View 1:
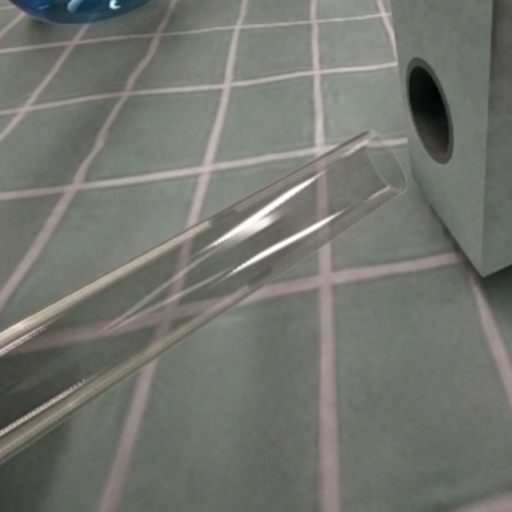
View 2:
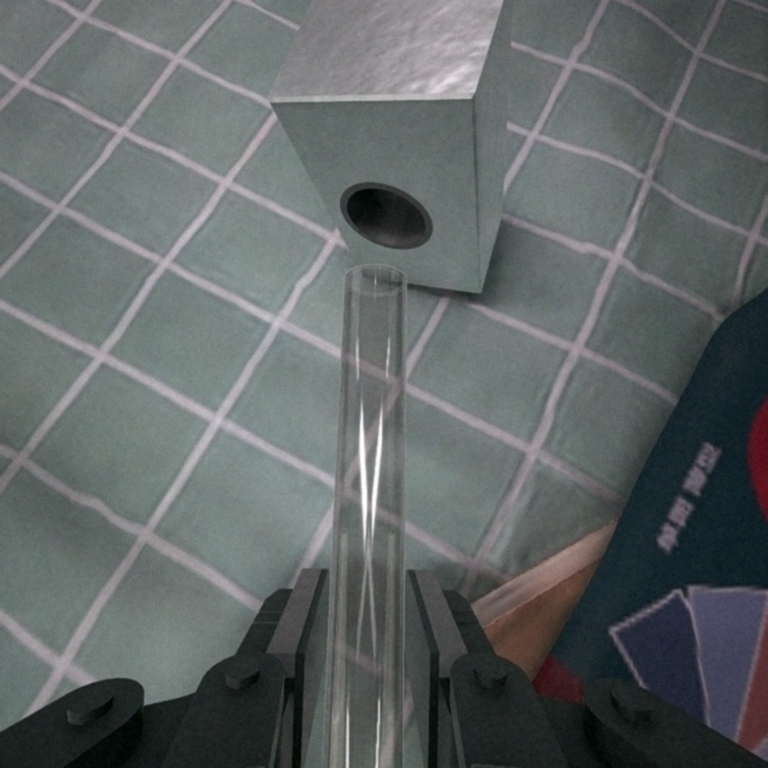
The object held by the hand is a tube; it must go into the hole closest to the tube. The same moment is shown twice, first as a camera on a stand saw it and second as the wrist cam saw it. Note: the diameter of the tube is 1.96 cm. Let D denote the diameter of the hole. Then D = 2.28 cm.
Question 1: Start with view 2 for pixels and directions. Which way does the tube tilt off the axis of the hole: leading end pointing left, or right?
left
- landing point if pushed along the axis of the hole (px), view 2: [386, 246]
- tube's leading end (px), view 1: [385, 161]
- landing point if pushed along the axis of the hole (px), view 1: [425, 148]
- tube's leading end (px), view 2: [375, 279]
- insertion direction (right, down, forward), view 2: [0.29, -0.93, 0.22]
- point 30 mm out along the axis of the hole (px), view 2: [352, 315]
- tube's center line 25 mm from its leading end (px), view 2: [373, 358]
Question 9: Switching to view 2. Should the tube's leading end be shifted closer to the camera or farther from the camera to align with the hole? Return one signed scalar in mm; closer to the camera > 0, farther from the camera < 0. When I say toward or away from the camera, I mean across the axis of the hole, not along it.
13
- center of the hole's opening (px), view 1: [426, 112]
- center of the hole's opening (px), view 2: [385, 219]
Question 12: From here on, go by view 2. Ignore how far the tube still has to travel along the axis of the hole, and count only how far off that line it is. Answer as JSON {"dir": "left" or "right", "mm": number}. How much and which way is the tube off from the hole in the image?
{"dir": "right", "mm": 3}
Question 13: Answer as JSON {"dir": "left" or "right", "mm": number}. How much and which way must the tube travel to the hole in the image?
{"dir": "left", "mm": 3}
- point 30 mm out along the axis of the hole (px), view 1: [305, 148]
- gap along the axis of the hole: 12 mm
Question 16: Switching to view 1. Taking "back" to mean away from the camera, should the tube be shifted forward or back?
forward
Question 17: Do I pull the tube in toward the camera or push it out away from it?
Pull it in toward the camera, 9 mm.
